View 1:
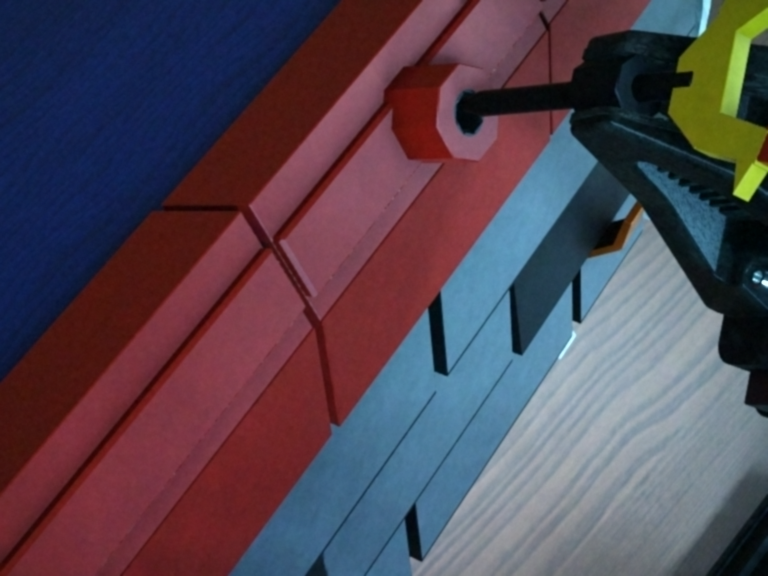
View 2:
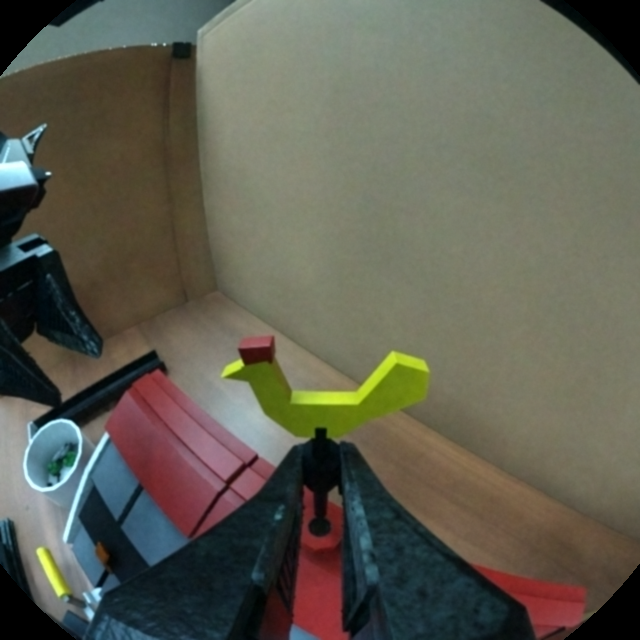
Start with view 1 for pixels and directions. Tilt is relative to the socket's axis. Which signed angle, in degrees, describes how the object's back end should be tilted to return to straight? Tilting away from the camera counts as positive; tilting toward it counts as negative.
+8°
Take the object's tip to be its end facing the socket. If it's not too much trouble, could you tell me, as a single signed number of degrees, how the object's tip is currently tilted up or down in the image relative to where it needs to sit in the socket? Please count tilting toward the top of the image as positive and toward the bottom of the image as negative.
-2°
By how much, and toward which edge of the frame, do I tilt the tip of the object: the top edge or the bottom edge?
2° toward the top edge
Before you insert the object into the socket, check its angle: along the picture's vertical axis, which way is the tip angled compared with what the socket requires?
Down
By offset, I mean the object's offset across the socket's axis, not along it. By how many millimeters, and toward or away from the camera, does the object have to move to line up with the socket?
4.1 mm away from the camera.
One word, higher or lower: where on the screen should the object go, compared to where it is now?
lower
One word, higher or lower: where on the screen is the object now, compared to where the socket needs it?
higher
